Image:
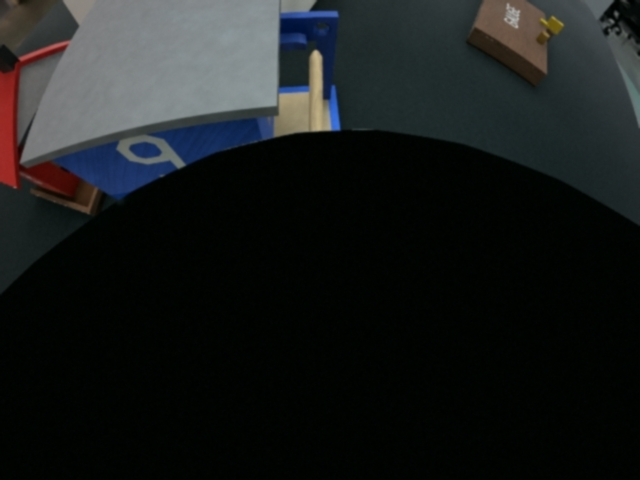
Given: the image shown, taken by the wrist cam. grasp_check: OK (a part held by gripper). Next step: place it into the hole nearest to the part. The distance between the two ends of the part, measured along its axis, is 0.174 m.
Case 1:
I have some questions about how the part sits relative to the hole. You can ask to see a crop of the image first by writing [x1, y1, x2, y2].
[260, 0, 360, 100]
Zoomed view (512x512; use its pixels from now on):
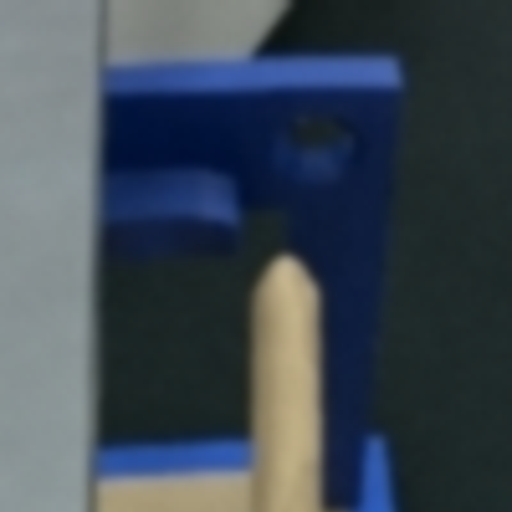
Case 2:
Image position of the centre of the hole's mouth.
(318, 149)
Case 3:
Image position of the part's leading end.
(286, 263)
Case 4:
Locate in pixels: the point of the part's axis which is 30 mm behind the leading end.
(285, 459)
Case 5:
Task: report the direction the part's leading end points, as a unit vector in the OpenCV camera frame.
[0.00, -1.00, 0.00]
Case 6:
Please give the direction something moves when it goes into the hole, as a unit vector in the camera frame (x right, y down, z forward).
[-0.06, -0.98, 0.18]
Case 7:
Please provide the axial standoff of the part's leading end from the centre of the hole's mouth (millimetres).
27.0 mm
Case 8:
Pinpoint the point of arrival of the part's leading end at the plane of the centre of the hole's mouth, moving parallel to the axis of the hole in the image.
(274, 140)
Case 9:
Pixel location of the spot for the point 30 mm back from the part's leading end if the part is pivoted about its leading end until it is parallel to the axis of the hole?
(301, 433)
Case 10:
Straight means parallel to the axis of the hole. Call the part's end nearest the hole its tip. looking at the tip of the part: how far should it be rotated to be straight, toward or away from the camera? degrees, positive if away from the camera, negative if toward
+10°
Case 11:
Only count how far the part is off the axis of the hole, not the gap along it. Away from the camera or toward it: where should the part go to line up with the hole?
Away from it
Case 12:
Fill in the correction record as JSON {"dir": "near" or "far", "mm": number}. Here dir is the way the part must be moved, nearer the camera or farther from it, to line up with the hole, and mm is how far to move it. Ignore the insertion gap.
{"dir": "far", "mm": 2.5}
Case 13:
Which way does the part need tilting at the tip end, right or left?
Left
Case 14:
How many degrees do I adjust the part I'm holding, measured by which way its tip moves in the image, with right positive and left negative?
-4°
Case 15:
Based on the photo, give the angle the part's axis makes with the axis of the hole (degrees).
11°
